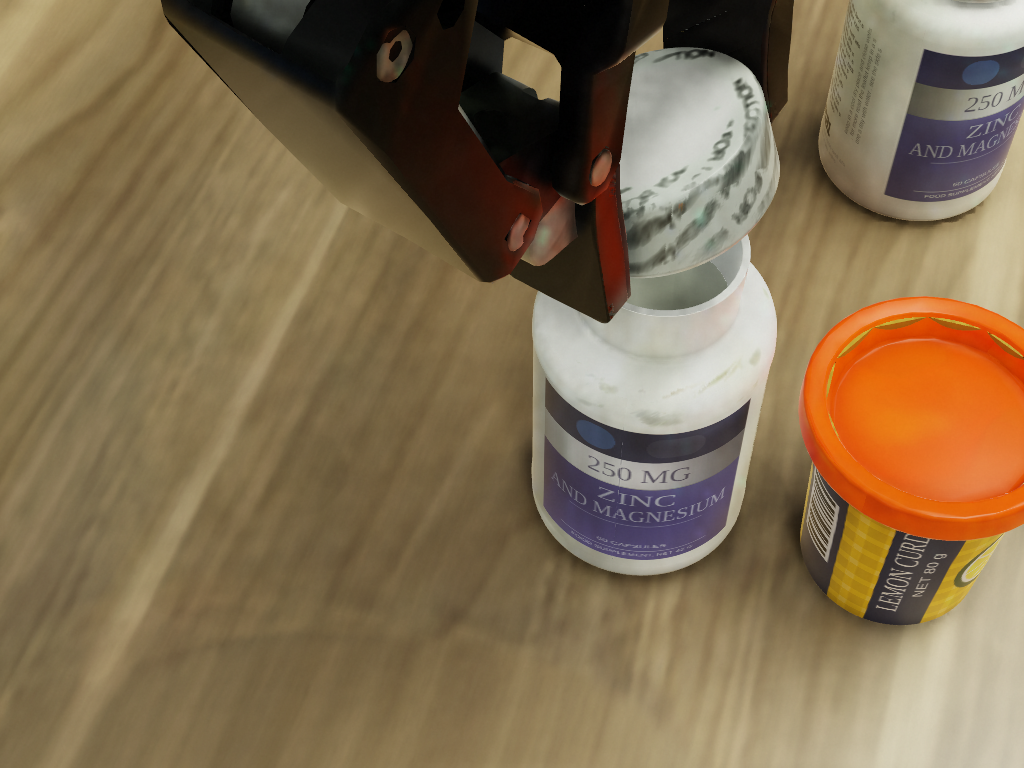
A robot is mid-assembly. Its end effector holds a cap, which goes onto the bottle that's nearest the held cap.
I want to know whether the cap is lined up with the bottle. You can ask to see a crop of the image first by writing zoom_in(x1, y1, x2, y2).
zoom_in(530, 110, 850, 430)
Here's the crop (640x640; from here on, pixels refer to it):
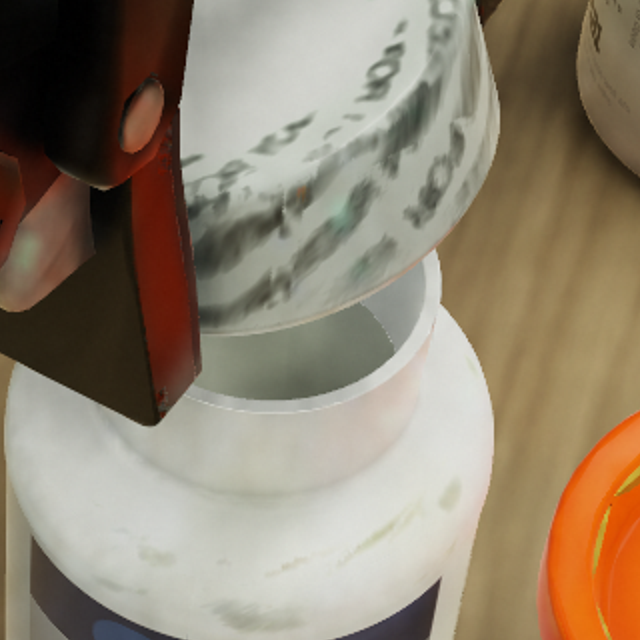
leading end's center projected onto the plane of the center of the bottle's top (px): (268, 272)
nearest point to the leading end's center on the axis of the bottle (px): (274, 179)
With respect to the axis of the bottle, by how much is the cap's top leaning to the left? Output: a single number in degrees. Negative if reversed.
+20.0
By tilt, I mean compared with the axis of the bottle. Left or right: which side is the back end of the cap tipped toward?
Left
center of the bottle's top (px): (264, 272)
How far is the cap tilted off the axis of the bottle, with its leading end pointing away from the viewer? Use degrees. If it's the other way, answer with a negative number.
-4.6
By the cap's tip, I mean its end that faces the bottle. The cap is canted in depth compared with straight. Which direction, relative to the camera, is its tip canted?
Toward the camera
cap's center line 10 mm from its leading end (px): (245, 93)
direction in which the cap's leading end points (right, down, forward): [0.34, 0.63, 0.70]
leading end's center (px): (278, 179)
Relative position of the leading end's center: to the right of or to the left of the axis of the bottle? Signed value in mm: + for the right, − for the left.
0
